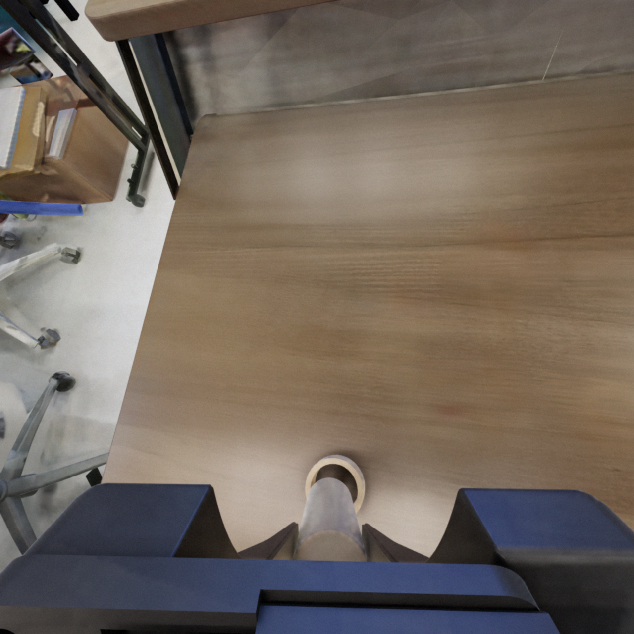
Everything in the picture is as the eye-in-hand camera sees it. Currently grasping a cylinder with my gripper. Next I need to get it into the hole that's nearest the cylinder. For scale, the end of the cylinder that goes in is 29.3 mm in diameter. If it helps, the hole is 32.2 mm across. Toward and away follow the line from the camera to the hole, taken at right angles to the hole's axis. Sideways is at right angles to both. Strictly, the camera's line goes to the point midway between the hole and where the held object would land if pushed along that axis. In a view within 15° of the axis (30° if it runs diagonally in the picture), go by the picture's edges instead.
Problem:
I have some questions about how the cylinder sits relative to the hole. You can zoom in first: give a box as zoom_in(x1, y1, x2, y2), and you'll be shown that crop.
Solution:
zoom_in(260, 440, 400, 580)
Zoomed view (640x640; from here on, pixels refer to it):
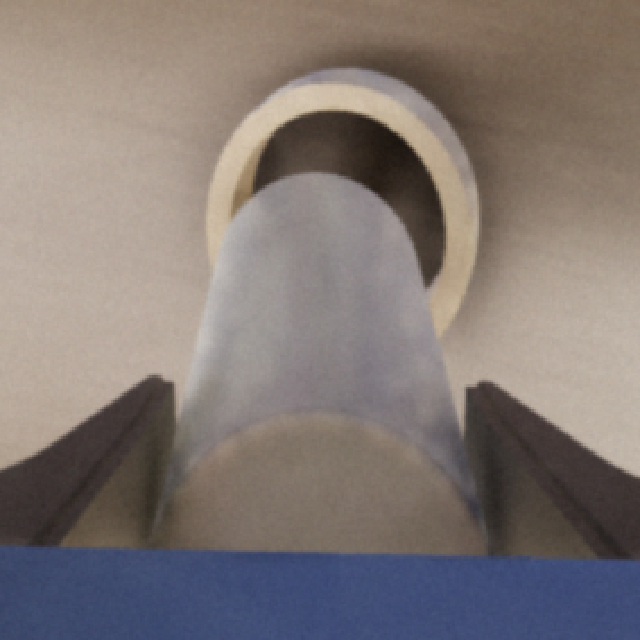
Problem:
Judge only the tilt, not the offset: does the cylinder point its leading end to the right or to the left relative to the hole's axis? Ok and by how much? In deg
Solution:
left, 9°
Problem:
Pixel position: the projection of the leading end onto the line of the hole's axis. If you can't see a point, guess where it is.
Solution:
[322, 251]
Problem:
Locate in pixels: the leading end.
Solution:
[317, 285]
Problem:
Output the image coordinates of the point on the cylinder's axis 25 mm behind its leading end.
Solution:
[318, 347]
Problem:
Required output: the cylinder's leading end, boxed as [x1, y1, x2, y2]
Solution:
[213, 171, 421, 404]
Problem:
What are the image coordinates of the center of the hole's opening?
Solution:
[336, 228]
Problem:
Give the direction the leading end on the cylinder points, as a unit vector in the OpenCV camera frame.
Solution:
[0.03, 0.27, 0.96]
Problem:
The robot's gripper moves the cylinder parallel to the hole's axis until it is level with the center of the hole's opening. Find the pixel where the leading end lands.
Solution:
[331, 261]
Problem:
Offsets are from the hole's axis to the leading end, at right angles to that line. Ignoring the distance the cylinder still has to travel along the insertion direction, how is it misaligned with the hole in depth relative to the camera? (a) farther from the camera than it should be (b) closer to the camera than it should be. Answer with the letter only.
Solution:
a
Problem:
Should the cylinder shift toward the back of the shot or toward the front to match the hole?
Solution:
Toward the front
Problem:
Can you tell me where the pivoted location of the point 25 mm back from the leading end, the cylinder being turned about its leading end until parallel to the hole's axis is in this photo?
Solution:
[282, 345]
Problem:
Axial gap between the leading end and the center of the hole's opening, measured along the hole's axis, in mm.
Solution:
13 mm
